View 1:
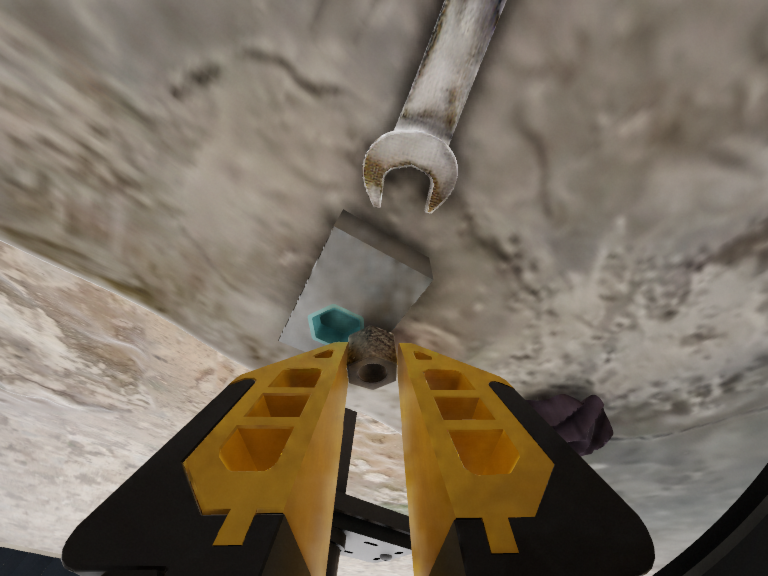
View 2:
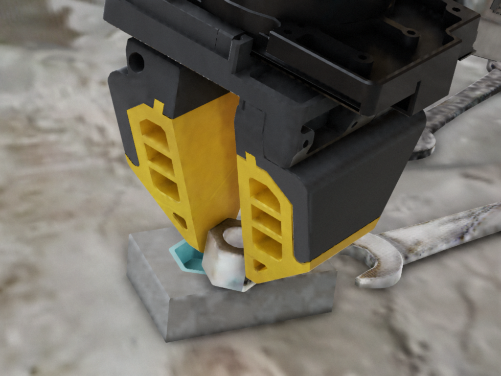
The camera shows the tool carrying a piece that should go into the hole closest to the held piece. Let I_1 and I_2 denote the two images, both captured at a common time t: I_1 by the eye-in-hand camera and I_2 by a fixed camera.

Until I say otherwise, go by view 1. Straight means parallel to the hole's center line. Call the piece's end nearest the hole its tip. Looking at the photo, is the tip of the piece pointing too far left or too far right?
It's pointing too far left.
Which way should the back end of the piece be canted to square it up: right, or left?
It should be canted left.
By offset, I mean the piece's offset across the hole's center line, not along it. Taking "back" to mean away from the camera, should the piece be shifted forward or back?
forward
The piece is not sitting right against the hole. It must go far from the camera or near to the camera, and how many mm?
Near to the camera, by 1.8 mm.
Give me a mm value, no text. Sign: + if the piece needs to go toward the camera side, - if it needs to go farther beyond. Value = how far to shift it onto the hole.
1.8
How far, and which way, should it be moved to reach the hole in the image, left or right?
14.5 mm left
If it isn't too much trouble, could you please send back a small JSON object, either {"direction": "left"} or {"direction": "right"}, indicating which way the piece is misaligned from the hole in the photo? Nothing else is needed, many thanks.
{"direction": "right"}
